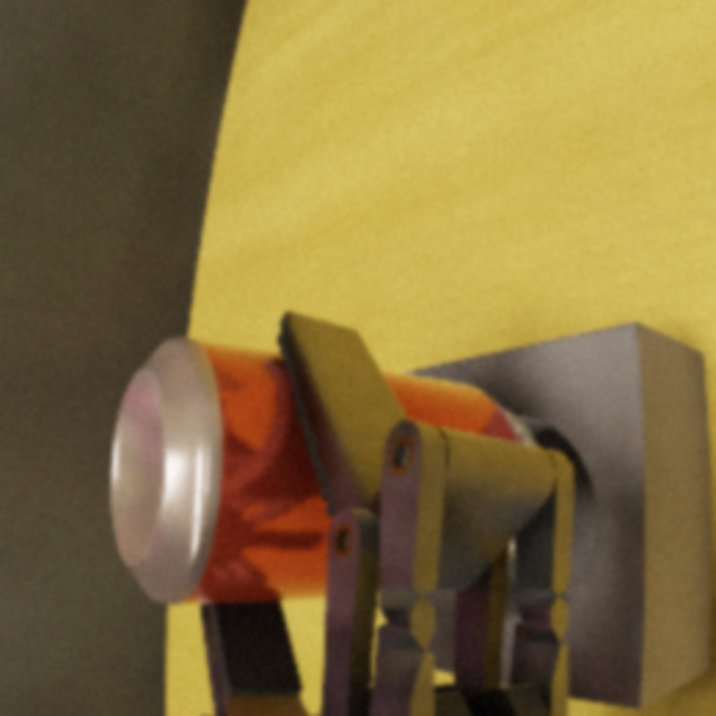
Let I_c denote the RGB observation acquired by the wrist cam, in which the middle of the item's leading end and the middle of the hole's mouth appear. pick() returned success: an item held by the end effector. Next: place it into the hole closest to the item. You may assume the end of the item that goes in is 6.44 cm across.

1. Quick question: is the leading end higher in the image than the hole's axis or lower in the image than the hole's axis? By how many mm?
Higher, 10.8 mm
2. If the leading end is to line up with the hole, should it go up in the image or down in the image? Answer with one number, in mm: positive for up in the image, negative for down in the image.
-10.8
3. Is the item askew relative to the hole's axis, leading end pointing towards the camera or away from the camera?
Towards
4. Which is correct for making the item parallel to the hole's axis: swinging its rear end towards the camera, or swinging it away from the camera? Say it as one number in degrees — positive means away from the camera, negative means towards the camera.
-4
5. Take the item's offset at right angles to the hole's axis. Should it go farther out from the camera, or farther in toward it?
Farther in toward the camera, 7.7 mm.
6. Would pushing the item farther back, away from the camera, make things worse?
Yes
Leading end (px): x=483, y=486
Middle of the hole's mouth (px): x=508, y=518
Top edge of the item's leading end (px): x=483, y=406
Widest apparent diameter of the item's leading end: 161 px
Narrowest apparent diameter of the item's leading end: 115 px
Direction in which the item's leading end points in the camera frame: [0.79, 0.14, 0.60]
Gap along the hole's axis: 3.9 mm
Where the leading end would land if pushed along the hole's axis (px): x=490, y=486
